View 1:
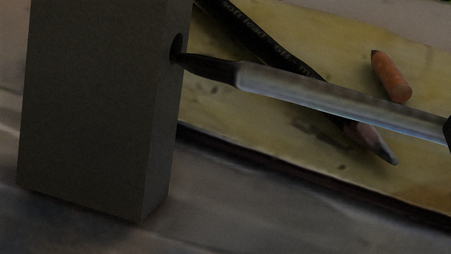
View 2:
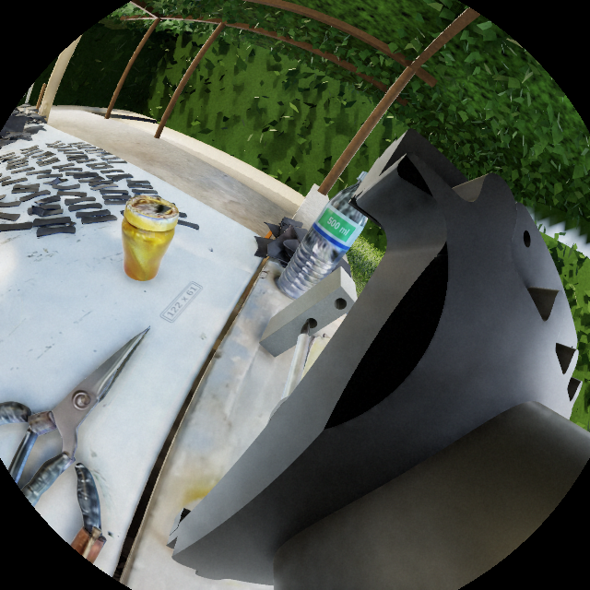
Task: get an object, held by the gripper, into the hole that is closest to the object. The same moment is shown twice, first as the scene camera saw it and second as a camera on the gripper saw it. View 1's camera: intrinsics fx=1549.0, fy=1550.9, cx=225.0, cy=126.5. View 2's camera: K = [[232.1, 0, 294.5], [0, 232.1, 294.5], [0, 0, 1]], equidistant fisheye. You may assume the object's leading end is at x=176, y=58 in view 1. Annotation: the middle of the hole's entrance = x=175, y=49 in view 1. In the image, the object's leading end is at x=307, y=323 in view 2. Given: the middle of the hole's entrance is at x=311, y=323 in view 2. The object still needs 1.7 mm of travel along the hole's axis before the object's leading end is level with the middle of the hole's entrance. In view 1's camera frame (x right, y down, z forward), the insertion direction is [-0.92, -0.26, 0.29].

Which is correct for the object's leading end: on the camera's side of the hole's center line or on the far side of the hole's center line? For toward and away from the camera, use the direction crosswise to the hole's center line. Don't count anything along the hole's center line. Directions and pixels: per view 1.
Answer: camera's side

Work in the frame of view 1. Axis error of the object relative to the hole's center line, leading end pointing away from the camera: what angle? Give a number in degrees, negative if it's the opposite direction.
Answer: 0.7

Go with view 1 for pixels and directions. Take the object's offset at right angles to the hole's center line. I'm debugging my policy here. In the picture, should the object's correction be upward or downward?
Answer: Upward

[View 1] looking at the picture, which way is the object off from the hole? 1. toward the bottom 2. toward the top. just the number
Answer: 1

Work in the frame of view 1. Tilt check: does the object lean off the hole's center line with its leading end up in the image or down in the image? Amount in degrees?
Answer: 0.1° up

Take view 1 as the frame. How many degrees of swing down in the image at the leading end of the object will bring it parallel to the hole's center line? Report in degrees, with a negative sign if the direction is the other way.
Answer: 0.1
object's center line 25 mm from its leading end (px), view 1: x=246, y=77
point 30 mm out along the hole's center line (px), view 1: x=259, y=71
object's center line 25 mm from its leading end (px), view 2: x=303, y=340
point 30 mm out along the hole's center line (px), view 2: x=306, y=343
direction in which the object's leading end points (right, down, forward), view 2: [0.18, -0.44, 0.88]
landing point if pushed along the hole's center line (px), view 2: x=307, y=322
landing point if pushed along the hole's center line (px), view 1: x=172, y=56
